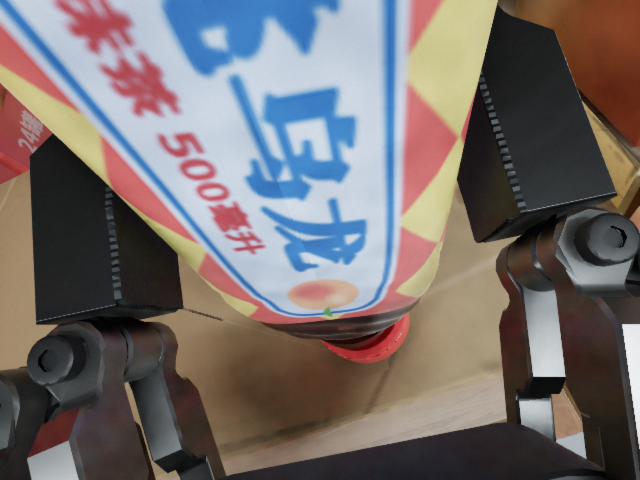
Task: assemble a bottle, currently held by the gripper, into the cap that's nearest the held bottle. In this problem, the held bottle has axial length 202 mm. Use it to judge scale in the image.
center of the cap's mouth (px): (357, 309)
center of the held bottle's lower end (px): (349, 307)
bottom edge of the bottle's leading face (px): (350, 348)
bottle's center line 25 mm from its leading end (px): (341, 282)
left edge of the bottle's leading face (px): (308, 309)
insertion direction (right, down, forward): [0.34, 0.43, 0.84]
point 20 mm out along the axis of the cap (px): (343, 293)
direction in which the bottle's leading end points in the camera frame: [0.16, 0.50, 0.85]
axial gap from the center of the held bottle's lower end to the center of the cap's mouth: 5 mm
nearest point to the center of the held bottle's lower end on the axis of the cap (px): (354, 305)
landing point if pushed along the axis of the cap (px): (352, 310)
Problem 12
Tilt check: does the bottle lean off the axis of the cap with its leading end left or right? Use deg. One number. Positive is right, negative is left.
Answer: -10
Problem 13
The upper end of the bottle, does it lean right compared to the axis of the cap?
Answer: yes
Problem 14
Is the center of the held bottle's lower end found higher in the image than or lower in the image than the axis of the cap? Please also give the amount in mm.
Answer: 1 mm lower
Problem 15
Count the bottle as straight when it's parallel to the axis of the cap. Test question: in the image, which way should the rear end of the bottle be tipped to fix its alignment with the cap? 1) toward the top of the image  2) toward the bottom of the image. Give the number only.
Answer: 2
